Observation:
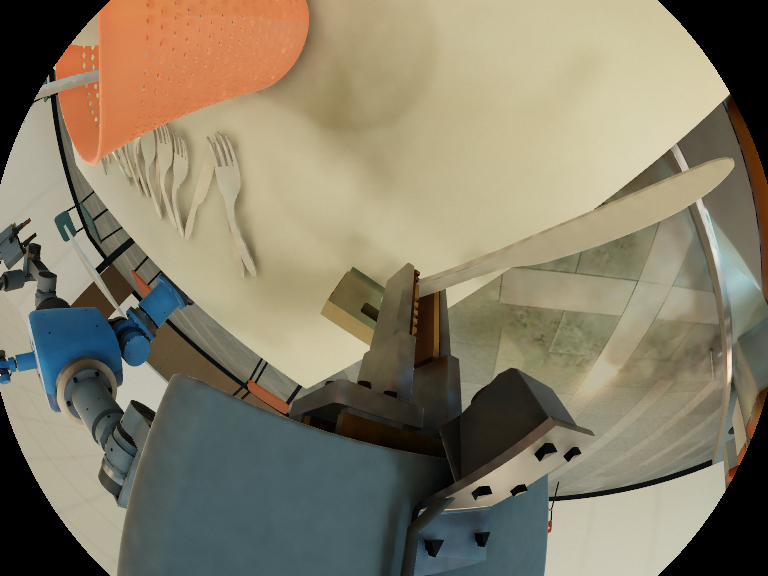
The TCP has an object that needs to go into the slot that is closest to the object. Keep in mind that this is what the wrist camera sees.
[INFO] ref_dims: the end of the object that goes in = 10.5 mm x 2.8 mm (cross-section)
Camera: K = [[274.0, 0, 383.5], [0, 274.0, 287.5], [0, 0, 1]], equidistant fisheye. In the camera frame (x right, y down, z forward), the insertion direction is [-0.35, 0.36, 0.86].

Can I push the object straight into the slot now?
Not yet. Swing the object's back end 9° left and 7° toward the top of the picture, pivoting on its leading end. Turn it 18° clockwise, as seen from its back end. Move the object 2.7 mm left and 4.4 mm toward the bottom of the picture. Then push it straight in.

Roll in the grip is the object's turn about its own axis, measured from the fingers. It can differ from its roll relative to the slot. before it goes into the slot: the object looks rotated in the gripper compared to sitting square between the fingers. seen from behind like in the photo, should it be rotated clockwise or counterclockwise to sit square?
clockwise
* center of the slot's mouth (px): (373, 313)
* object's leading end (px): (383, 301)
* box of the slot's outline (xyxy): [359, 301, 386, 325]
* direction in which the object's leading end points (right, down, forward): [-0.49, 0.22, 0.84]
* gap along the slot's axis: 9.1 mm
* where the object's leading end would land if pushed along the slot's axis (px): (377, 306)
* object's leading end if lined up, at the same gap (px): (378, 308)
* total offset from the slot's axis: 5.2 mm
